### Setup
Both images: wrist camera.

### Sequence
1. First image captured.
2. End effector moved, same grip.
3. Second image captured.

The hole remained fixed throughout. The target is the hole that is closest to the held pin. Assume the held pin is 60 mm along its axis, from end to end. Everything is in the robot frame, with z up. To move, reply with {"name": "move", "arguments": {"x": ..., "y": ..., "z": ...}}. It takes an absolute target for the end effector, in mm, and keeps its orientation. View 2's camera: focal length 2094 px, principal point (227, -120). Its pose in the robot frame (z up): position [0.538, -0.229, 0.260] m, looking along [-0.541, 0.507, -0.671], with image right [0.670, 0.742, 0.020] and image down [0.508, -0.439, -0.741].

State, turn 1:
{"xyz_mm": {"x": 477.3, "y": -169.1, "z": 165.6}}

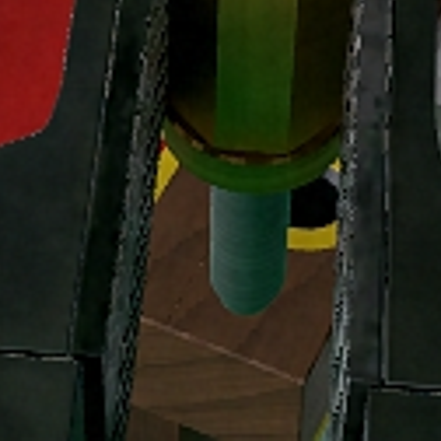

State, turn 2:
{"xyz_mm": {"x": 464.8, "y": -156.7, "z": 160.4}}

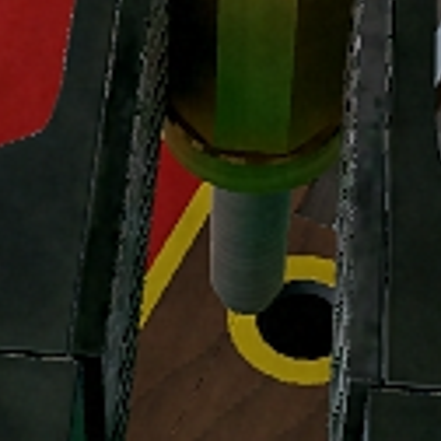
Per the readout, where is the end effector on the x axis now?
464.8 mm
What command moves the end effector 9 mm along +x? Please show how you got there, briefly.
Now at {"x": 464.8, "y": -156.7, "z": 160.4}
Move by {"x": 9.0, "y": 0.0, "z": 0.0}
x: 464.8 + 9.0 = 473.8
y: -156.7 + 0.0 = -156.7
z: 160.4 + 0.0 = 160.4
Answer: {"name": "move", "arguments": {"x": 473.8, "y": -156.7, "z": 160.4}}
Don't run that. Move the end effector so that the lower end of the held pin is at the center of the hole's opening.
{"name": "move", "arguments": {"x": 465.9, "y": -150.8, "z": 153.0}}
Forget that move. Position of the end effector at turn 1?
{"x": 477.3, "y": -169.1, "z": 165.6}
